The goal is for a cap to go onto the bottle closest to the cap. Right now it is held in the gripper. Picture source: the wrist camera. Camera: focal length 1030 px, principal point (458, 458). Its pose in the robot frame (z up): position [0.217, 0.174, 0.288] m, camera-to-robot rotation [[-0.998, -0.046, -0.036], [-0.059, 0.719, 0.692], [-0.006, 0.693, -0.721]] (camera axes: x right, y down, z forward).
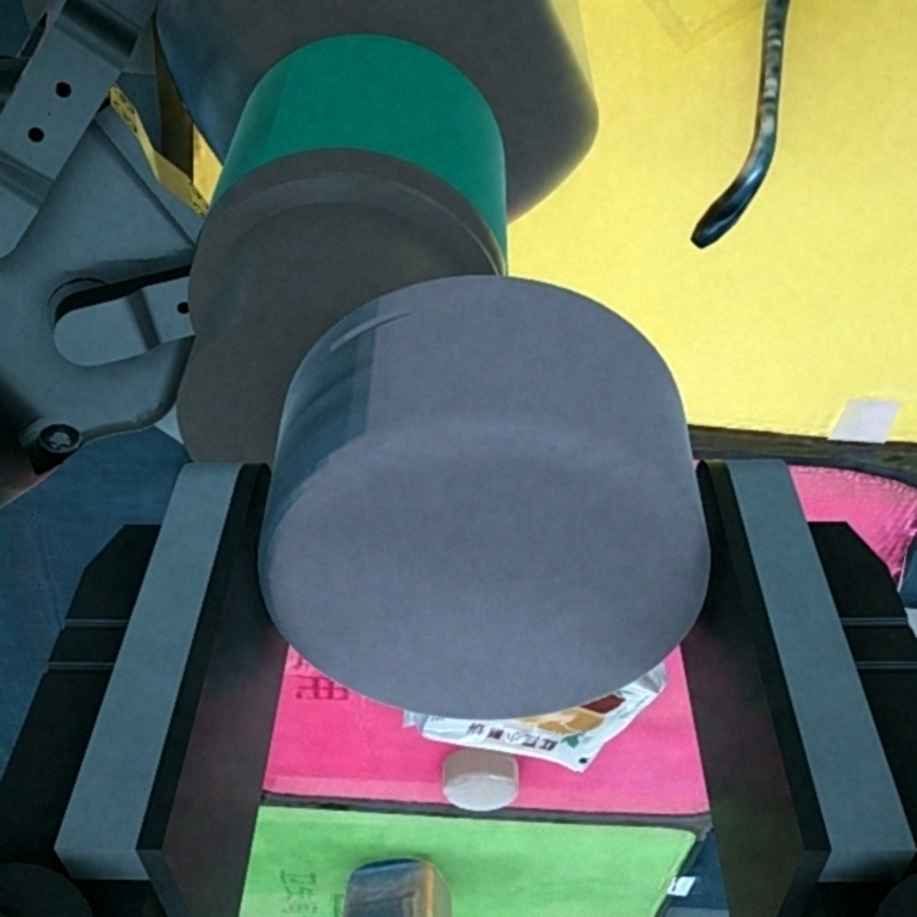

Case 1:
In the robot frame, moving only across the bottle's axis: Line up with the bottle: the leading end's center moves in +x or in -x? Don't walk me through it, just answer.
+x
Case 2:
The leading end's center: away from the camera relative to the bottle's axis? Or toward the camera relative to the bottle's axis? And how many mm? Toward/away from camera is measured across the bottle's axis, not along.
Toward, 4.1 mm
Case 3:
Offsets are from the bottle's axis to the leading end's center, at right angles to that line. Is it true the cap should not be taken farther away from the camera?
No
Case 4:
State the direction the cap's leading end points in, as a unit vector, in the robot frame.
[-0.01, 0.02, -1.00]
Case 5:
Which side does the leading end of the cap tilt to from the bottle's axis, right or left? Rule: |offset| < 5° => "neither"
neither
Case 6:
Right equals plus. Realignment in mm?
-15.5 mm
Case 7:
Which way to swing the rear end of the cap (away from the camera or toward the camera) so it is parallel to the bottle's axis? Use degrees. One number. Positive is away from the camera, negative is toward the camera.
1.2
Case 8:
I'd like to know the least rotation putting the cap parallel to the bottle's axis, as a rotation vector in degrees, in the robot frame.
[-1, -1, 0]
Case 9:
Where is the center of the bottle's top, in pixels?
(329, 433)
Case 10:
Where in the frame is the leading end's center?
(482, 441)
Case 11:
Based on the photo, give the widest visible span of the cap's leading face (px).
400 px
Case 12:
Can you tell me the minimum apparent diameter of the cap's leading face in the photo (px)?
300 px
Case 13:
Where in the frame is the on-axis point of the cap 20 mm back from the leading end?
(483, 598)
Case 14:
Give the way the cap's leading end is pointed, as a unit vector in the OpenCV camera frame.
[0.02, -0.68, 0.74]
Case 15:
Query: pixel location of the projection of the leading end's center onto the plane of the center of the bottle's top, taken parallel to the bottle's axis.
(482, 414)
